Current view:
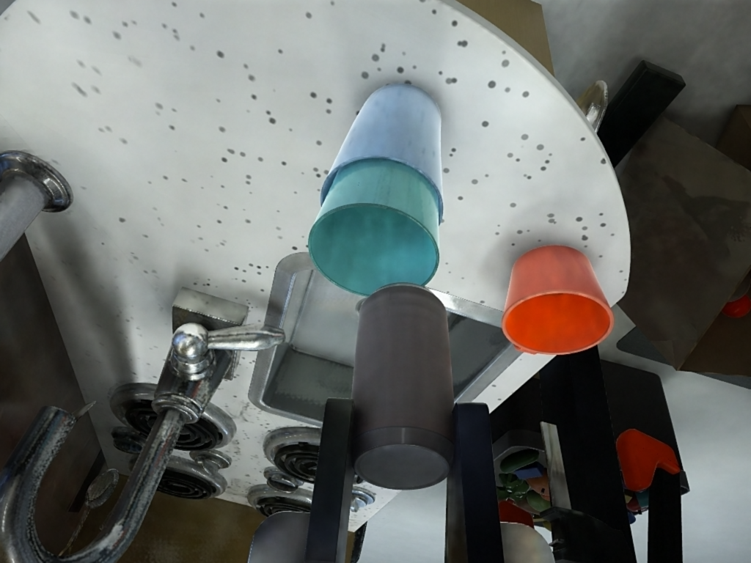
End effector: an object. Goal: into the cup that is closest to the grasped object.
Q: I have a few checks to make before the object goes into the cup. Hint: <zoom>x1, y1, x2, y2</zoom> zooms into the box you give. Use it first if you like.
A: <zoom>290, 120, 710, 540</zoom>
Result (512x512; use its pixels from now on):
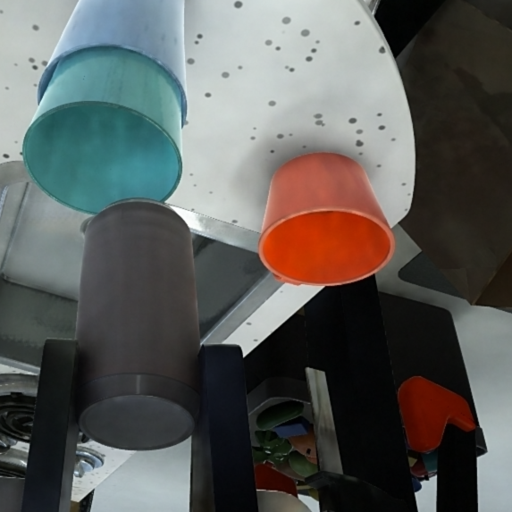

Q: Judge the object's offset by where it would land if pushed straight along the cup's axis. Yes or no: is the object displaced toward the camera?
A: Yes

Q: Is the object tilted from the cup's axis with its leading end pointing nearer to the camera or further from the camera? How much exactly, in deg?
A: Further, 6°

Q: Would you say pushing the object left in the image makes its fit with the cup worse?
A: No

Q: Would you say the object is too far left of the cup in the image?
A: No

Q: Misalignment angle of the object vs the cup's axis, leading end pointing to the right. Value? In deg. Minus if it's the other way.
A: -5

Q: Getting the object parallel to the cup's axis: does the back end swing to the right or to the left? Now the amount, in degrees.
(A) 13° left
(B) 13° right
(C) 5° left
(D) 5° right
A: C

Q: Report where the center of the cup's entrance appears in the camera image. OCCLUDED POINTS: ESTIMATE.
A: [101, 164]

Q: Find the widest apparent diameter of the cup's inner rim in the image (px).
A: 154 px

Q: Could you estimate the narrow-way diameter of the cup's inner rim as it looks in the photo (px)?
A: 104 px

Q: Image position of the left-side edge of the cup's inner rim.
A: [25, 150]

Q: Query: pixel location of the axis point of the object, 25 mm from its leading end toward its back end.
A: [137, 307]

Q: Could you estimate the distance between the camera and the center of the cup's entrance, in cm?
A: 18.3 cm

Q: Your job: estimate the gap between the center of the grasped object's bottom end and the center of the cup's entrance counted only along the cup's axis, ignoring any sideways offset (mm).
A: 25.6 mm

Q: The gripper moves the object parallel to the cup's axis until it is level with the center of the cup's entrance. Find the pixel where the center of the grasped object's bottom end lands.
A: [147, 161]

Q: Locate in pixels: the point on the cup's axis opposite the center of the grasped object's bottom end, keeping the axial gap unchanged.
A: [86, 231]
